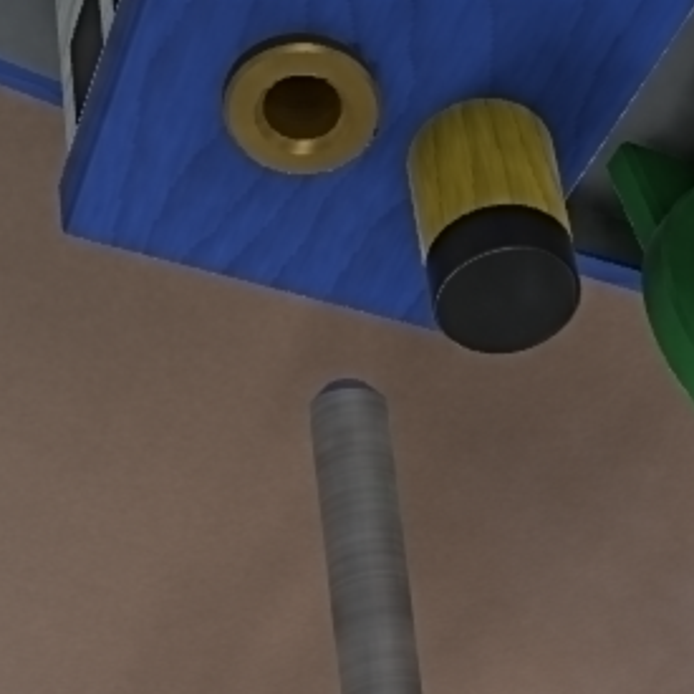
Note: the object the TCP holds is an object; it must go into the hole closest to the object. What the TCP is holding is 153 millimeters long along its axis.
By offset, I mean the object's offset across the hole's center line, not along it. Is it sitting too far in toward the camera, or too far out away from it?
Too far in toward the camera
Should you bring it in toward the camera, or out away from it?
Out away from it
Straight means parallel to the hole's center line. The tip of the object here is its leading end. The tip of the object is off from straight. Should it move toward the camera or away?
away
